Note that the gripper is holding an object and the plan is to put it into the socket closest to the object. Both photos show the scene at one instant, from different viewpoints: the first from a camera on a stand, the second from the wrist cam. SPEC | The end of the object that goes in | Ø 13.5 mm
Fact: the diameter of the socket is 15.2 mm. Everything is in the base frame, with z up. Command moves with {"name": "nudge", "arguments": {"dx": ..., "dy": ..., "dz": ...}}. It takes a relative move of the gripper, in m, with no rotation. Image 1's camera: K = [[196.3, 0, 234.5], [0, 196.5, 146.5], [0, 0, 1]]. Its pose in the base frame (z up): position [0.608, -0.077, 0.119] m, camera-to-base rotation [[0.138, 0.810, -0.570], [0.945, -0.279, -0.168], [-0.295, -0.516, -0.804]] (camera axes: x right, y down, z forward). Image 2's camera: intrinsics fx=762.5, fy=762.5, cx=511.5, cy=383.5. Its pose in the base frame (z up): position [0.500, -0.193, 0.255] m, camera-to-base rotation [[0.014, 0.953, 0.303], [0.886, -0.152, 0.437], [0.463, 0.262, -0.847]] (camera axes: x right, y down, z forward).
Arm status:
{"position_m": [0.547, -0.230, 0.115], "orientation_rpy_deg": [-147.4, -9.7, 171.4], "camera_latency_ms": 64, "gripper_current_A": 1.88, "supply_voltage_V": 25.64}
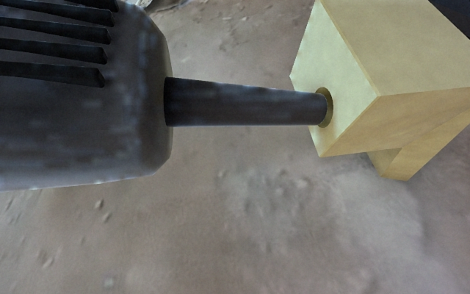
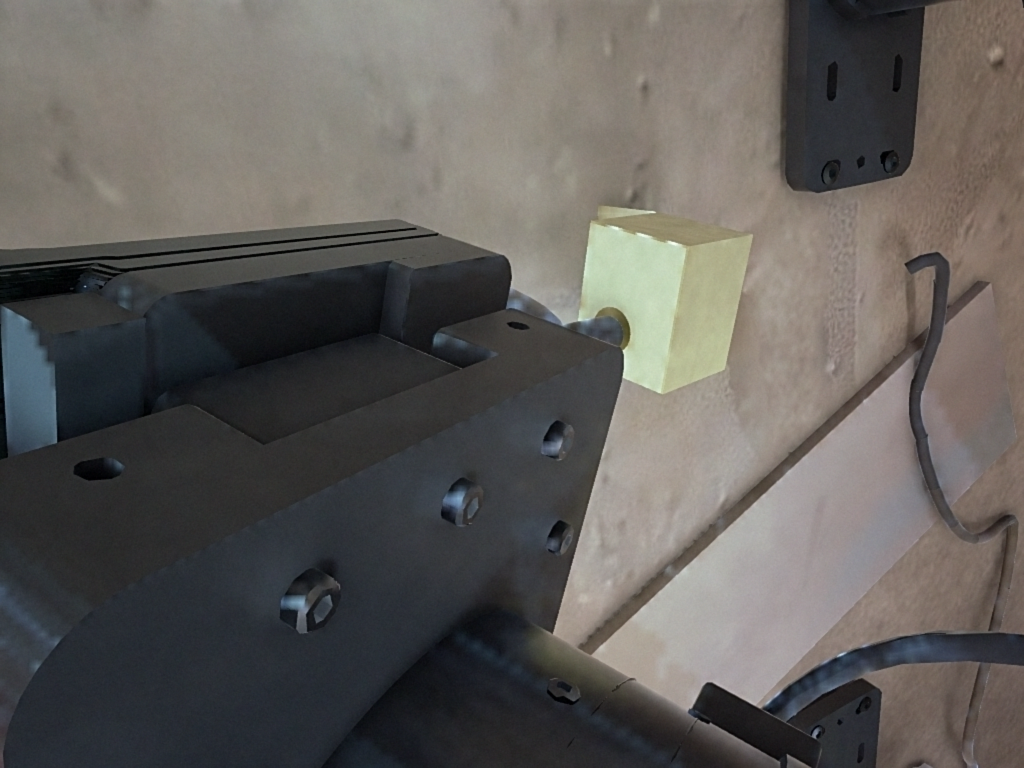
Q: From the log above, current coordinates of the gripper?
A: [0.547, -0.230, 0.115]

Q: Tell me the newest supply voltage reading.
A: 25.64 V
